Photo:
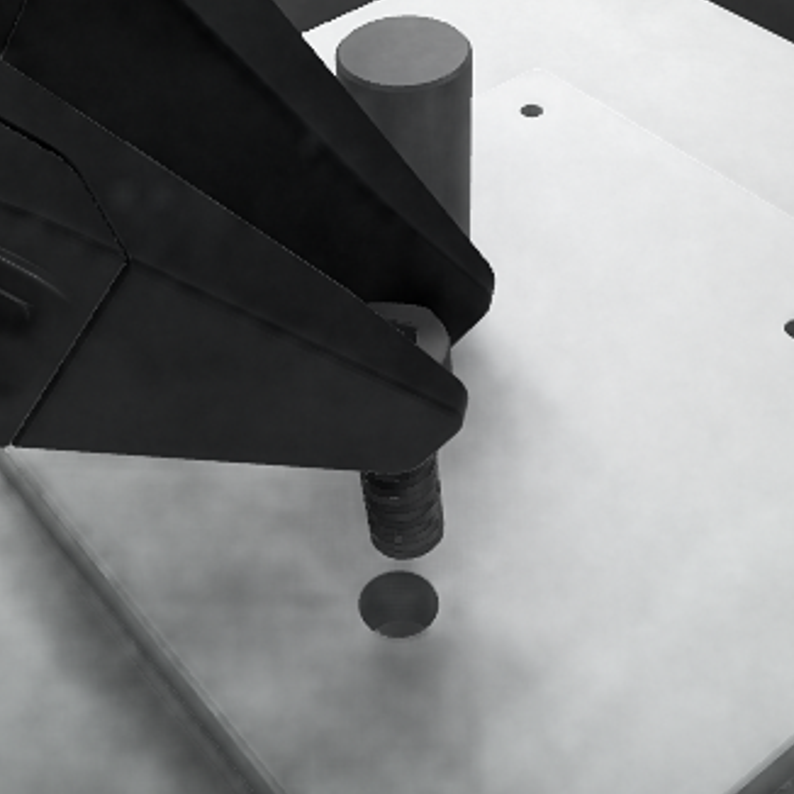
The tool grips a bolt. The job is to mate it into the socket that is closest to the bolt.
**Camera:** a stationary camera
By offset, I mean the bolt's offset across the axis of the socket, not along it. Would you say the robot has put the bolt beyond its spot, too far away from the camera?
Yes
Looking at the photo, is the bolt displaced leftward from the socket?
No
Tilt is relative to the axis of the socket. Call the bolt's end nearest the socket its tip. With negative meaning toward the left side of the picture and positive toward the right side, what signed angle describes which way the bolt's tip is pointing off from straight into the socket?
+3°
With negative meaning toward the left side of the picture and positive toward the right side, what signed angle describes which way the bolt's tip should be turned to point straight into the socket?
-3°
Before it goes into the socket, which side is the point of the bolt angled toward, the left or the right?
It's angled toward the right.
